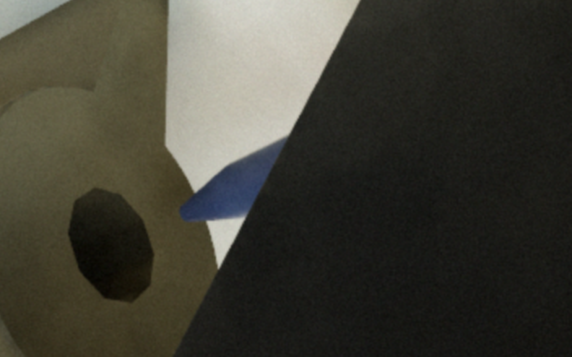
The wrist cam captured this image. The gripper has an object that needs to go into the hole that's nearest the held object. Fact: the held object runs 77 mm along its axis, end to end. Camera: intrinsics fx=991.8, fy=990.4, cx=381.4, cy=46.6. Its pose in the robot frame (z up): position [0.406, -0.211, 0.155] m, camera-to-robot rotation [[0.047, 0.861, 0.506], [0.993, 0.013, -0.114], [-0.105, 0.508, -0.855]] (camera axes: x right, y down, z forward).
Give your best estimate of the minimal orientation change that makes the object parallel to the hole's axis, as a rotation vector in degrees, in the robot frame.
[-3, -2, -2]
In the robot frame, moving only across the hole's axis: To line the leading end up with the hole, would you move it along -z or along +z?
+z
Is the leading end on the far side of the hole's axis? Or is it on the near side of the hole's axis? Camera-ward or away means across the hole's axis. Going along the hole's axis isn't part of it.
far side
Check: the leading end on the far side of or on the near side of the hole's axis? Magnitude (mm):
6.0 mm to the far side
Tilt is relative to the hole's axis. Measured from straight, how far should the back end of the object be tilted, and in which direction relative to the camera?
3.8°, away from the camera
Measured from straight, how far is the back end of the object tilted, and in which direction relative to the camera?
3.8°, toward the camera
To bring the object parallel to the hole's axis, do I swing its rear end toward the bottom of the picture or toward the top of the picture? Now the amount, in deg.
0.1 deg up
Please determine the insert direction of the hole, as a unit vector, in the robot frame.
[0.48, -0.88, 0.00]
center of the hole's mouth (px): [113, 244]
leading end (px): [185, 213]
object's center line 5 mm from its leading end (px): [221, 197]
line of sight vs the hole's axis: 51.9 deg
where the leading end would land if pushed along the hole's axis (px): [146, 230]
